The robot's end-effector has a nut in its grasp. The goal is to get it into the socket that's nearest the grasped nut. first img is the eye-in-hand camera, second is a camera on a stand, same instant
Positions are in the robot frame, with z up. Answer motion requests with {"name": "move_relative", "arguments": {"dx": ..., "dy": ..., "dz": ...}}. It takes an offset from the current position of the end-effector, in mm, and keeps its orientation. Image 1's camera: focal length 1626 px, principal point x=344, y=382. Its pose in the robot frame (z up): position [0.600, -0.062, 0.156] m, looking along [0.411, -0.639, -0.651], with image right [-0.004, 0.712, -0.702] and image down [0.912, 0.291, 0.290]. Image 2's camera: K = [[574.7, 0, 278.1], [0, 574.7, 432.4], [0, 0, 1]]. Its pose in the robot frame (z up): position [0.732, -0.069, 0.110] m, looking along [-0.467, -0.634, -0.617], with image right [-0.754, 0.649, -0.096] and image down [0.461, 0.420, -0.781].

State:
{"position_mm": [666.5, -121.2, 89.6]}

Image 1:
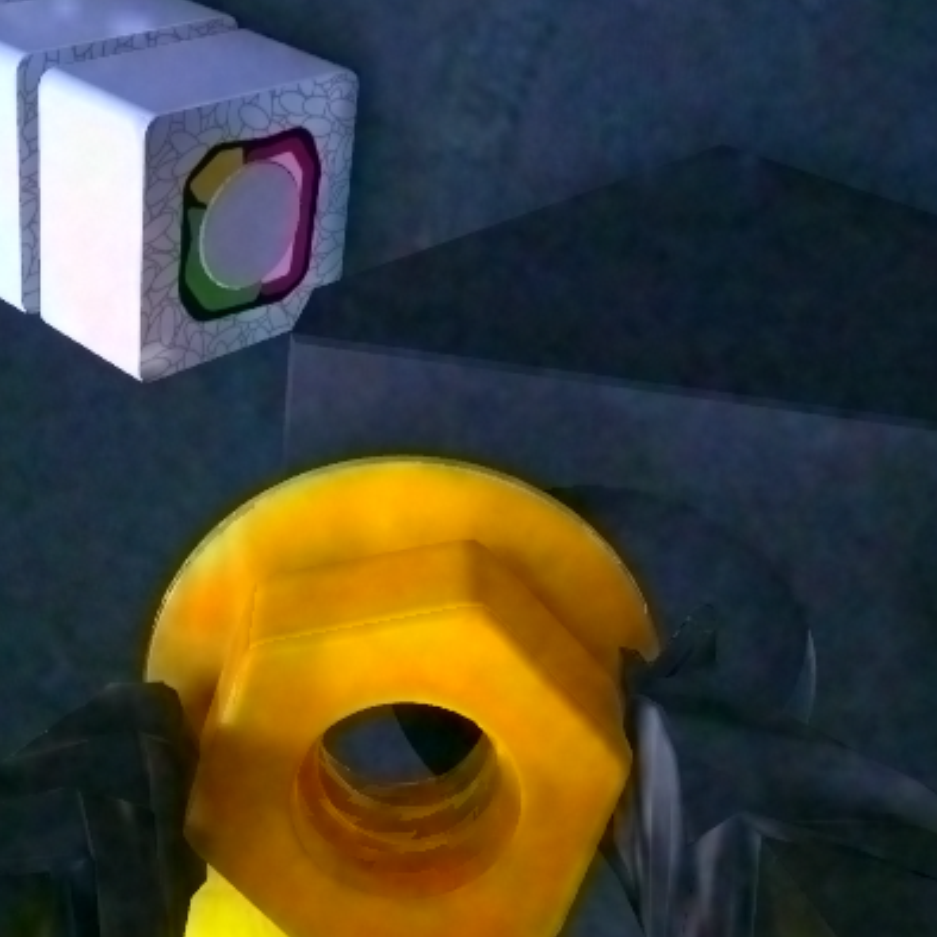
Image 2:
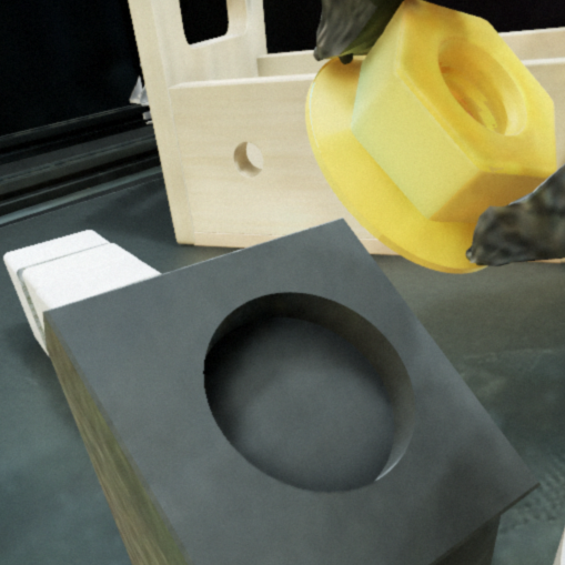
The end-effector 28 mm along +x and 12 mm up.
{"name": "move_relative", "arguments": {"dx": 28.0, "dy": 0.0, "dz": 12.0}}

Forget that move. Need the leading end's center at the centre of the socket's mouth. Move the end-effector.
{"name": "move_relative", "arguments": {"dx": 16.1, "dy": -5.6, "dz": -30.7}}
